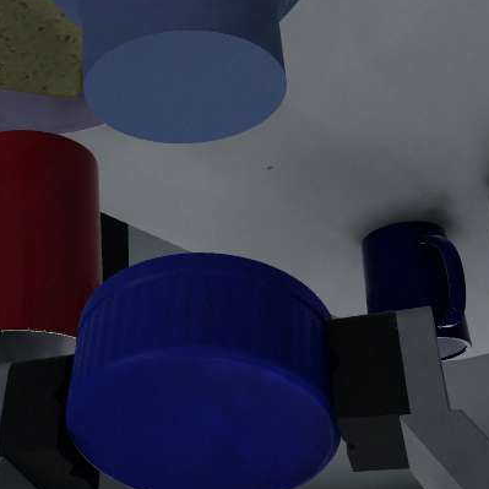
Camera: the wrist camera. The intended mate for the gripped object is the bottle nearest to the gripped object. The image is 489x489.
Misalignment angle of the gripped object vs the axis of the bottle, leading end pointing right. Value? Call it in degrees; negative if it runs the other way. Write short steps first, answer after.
Leading end at (206, 341)
10 mm back along its center line: (203, 393)
If it were straight, that would be at (209, 404)
The difference has a component of 6.2 px left
At about 6.6 px/mm, that's 6.2 / 6.6 = 0.9 mm
Its rear end leans asin(0.9 / 10) = 5° that way, so its leading end points right
=> +5

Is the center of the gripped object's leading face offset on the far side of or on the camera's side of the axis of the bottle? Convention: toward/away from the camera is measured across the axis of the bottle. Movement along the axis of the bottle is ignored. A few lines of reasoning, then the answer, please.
Leading end at (206, 341), bottle at (185, 92)
Gap along the axis ≈ 43.0 mm
Pushed straight on, it lands at (193, 110)
Its miss has a component of 18.3 px away from the camera
Scale that way ≈ 3.19 px/mm
Offset = 18.3 / 3.19 = 5.7 mm
=> far side

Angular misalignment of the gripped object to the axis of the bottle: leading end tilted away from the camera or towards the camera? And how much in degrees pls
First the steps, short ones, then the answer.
If it were straight, the gripped object would be seen about 72° from end-on
It's seen about 50° from end-on
Its rear end leans 72 - 50 = 22° towards the camera, so its leading end points away from the camera
=> away, 22°
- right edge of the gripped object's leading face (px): (336, 345)
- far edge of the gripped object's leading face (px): (205, 416)
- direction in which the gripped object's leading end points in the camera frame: [0.09, -0.70, 0.71]
